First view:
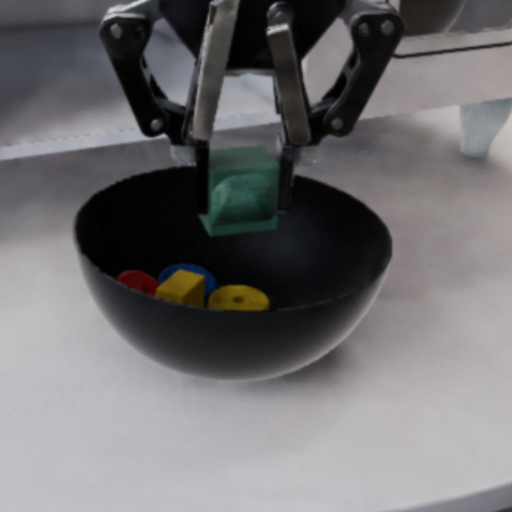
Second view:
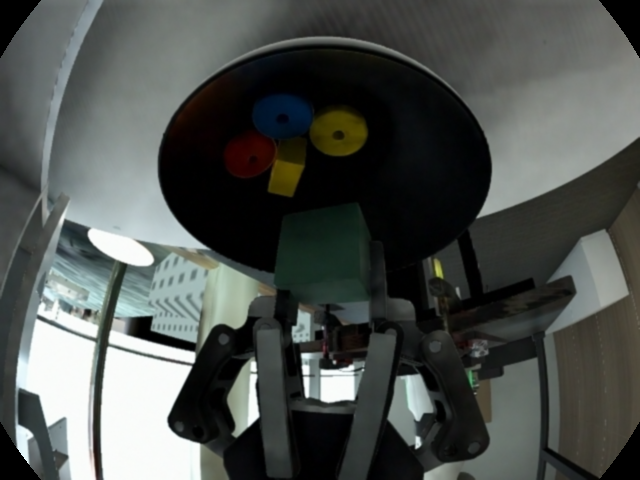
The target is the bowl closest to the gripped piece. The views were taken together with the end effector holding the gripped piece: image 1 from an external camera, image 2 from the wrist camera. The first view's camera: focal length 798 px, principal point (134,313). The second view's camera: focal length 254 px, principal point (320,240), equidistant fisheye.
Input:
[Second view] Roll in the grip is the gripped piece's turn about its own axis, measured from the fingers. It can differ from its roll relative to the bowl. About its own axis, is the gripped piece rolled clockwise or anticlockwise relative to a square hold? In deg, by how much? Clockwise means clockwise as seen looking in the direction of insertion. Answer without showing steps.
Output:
14° anticlockwise
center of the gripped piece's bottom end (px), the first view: (235,220)
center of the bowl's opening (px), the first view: (230,226)
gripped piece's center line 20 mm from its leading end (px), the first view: (237,186)
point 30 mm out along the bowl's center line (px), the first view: (234,174)
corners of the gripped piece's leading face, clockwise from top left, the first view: (195,211), (260,205), (278,230), (209,237)
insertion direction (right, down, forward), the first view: [-0.01, 0.84, 0.55]
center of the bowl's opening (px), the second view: (323,219)
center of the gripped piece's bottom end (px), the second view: (329,225)
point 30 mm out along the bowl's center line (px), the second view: (322,273)
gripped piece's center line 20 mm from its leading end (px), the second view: (327,261)
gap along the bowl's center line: 3.8 mm
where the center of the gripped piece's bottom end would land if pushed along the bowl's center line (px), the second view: (329,219)
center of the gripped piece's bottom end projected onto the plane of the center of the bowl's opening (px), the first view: (235,227)
